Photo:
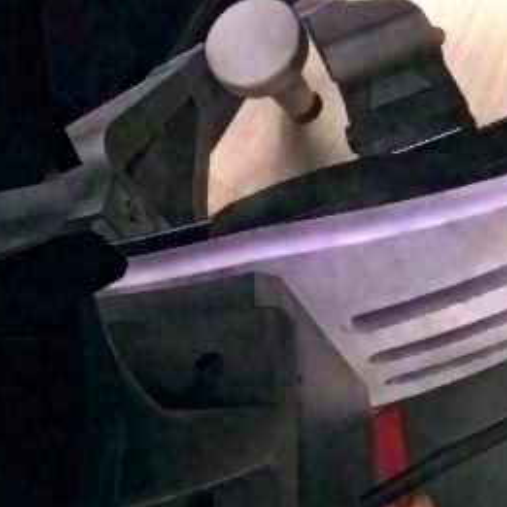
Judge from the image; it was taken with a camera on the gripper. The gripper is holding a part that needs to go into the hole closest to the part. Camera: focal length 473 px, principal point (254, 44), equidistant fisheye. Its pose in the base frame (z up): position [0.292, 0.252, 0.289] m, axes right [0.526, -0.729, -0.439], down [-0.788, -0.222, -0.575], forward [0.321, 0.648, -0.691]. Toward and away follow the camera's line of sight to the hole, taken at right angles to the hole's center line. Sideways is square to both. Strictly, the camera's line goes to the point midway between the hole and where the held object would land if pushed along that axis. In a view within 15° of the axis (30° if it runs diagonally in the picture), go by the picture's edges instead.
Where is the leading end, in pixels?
(297, 99)

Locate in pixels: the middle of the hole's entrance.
(304, 107)

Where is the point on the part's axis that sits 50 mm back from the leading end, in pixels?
(255, 45)

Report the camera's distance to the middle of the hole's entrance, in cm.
20.0 cm

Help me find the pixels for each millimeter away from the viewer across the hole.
1.9

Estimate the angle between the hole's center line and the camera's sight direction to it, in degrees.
37°

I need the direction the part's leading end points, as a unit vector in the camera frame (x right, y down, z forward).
[0.35, 0.46, 0.82]

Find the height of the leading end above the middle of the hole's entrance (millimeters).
2.7 mm

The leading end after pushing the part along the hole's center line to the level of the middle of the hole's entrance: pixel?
(300, 102)

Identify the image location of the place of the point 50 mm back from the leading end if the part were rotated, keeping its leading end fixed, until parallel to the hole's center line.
(243, 28)

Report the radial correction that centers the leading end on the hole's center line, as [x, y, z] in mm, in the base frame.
[-1.1, -3.2, 0.0]

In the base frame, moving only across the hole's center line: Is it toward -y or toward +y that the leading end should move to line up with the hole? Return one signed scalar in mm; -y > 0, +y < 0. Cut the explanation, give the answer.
+3.2

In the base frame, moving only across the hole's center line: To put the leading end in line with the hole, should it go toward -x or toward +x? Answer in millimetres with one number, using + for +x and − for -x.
-1.1

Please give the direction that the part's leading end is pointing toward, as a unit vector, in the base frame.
[0.09, 0.17, -0.98]

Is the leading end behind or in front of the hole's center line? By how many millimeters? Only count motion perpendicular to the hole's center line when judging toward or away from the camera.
behind, 3.4 mm

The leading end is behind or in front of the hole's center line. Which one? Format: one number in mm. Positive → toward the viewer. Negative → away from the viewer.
-3.4

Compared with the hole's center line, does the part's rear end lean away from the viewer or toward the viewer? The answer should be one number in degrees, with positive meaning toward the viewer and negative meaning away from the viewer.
+11

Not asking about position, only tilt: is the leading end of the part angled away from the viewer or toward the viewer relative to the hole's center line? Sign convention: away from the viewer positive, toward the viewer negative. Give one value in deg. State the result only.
+11

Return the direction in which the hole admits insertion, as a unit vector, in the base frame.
[0.00, 0.00, -1.00]
